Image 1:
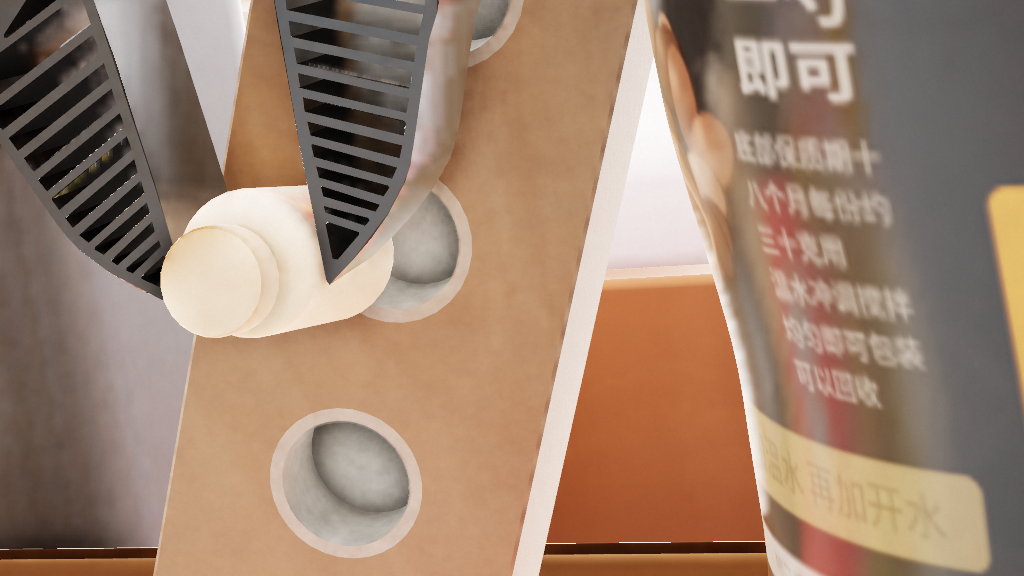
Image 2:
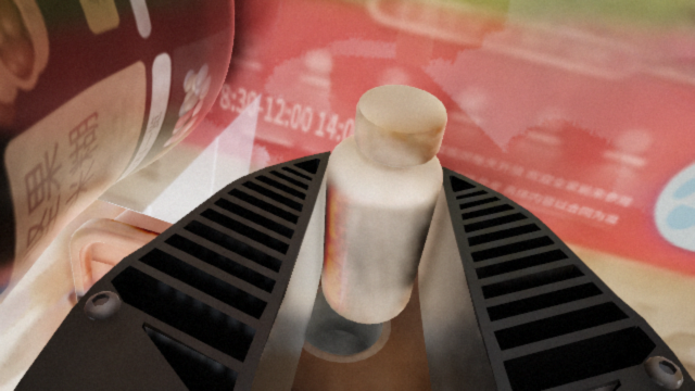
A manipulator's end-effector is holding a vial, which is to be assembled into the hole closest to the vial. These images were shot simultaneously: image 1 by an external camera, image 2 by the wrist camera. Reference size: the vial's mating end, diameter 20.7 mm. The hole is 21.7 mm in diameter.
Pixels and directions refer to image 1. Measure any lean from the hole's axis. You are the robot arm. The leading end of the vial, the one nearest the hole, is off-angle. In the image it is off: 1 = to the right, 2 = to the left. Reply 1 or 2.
1
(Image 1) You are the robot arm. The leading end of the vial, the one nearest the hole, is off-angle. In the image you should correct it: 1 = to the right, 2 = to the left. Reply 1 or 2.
2
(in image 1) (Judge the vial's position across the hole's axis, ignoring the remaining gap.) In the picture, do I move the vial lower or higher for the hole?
Move it lower in the picture.
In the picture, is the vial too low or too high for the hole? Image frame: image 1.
It's too high in the picture.
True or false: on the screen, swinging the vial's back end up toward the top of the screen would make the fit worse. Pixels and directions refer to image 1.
True
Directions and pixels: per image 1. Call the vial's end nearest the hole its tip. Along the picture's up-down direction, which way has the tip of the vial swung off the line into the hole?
Downward
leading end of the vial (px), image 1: [332, 252]
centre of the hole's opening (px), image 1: [392, 242]
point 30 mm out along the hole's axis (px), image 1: [337, 291]
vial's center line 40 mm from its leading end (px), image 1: [238, 267]
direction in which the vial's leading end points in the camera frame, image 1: [0.25, -0.06, 0.97]
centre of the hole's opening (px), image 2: [340, 319]
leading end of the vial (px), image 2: [365, 287]
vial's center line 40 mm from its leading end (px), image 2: [388, 151]
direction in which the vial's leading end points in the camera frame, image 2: [-0.07, 0.73, 0.68]
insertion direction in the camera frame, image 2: [-0.10, 0.84, 0.53]
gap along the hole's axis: 14.8 mm
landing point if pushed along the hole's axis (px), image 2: [358, 331]
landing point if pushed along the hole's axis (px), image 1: [359, 229]
